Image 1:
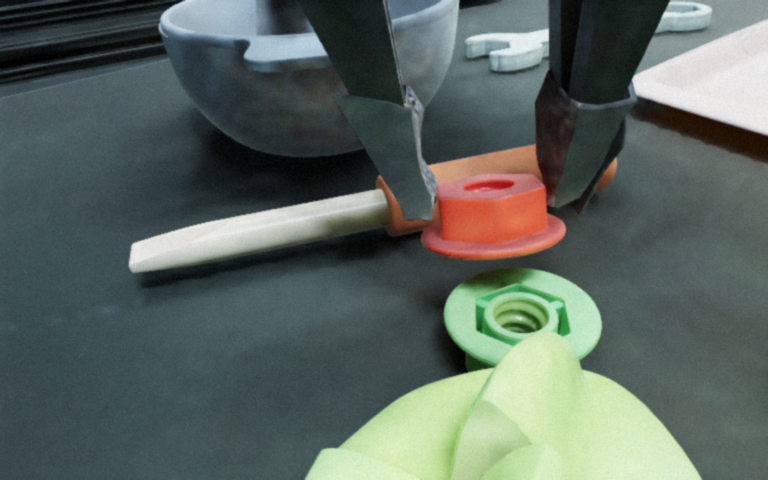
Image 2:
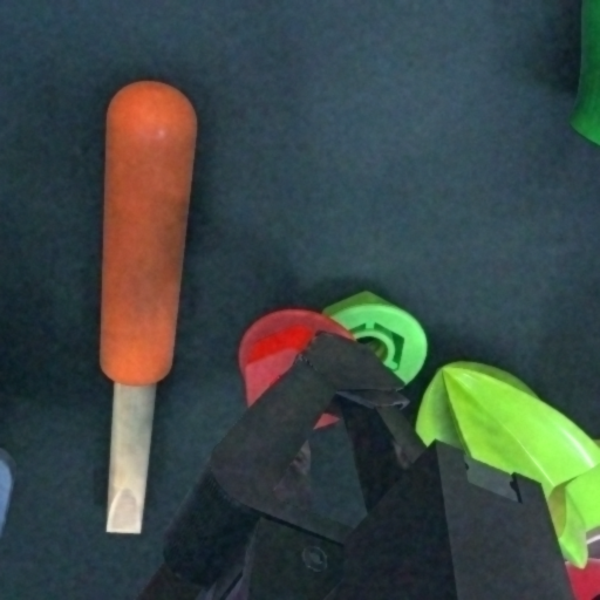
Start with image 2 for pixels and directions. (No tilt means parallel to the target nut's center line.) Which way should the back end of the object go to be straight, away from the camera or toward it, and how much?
Away from the camera, 7 degrees.
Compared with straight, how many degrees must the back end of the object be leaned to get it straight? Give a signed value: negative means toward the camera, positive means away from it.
+7°
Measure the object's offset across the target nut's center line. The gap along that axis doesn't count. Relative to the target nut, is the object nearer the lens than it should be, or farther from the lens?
Nearer
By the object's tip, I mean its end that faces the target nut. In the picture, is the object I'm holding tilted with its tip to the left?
No
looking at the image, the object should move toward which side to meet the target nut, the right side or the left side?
the right side
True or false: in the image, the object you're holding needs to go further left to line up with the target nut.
False
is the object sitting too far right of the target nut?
no
